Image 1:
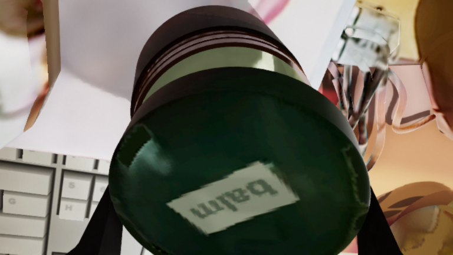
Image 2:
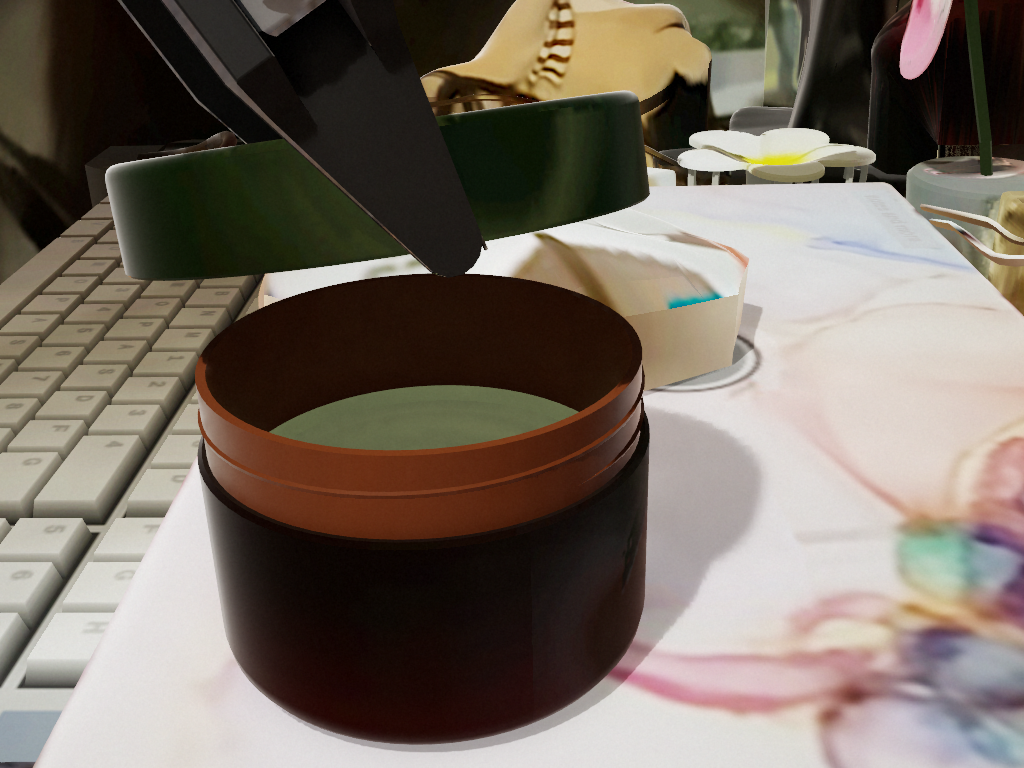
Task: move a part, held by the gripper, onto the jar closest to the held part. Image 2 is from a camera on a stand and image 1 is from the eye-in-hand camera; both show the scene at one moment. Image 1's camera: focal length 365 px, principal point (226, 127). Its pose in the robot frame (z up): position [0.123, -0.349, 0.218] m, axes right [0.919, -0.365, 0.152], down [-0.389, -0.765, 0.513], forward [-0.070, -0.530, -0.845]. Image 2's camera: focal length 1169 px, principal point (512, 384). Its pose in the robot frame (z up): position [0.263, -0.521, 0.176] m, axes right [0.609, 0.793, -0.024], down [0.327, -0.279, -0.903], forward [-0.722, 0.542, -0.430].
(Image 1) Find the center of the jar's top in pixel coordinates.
(228, 133)

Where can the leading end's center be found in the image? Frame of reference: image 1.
(238, 173)

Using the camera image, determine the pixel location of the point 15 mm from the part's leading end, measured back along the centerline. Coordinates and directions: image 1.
(235, 205)

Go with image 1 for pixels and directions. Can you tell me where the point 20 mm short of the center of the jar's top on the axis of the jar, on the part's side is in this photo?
(237, 164)

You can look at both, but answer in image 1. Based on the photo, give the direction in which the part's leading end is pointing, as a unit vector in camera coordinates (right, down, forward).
[0.09, -0.56, 0.82]

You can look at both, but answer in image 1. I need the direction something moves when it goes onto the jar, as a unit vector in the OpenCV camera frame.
[-0.15, -0.51, 0.84]

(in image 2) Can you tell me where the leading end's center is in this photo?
(392, 230)

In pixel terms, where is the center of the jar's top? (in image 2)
(420, 348)

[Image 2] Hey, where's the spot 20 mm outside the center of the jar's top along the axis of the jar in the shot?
(413, 233)

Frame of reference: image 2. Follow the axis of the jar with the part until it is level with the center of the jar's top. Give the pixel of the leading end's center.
(400, 352)

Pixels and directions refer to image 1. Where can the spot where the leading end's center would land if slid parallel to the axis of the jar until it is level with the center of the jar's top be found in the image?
(229, 140)

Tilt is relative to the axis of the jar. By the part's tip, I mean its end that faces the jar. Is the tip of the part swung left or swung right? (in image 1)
It's swung right.

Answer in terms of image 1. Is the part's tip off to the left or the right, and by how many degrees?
The right, 14°

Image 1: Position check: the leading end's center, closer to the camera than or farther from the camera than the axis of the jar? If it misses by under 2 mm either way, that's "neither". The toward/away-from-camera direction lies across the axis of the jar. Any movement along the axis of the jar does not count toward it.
Farther

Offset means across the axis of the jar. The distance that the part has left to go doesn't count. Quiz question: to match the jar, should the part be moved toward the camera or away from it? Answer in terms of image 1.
Toward it

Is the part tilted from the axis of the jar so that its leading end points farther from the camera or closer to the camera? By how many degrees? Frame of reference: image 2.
Closer, 13°

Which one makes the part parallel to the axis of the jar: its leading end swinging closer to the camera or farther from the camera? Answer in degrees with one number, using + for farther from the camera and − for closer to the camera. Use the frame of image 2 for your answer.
13
